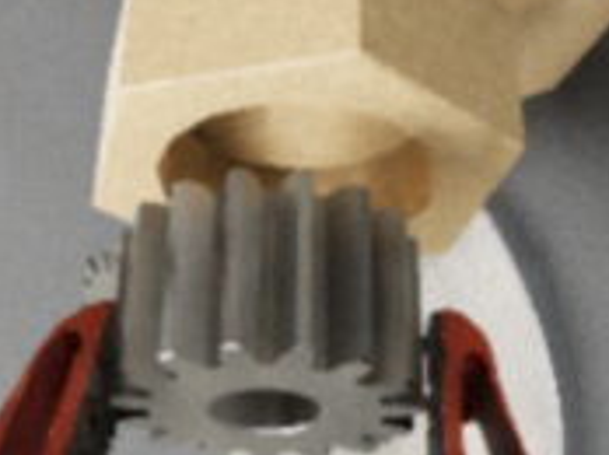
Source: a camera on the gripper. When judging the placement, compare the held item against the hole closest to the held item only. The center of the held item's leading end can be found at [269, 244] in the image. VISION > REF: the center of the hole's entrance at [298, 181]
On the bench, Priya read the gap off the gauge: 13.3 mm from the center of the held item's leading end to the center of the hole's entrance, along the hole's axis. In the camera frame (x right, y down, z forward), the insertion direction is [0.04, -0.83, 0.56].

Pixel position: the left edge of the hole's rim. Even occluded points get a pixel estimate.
[156, 176]

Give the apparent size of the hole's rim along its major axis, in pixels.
285 px

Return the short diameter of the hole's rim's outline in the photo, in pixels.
143 px

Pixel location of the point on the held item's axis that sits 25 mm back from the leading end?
[265, 410]

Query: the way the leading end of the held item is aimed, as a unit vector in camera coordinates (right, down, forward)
[0.04, -0.82, 0.57]

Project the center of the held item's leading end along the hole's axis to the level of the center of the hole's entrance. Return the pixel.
[272, 165]

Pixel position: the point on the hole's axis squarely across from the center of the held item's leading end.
[296, 258]

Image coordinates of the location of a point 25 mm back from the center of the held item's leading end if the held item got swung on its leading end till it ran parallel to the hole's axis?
[263, 411]

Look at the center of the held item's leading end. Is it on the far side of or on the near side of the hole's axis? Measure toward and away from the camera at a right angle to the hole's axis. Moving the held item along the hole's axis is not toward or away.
Near side

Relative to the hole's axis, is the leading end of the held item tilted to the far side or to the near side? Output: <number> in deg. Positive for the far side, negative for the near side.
1

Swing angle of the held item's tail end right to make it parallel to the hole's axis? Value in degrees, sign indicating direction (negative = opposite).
0
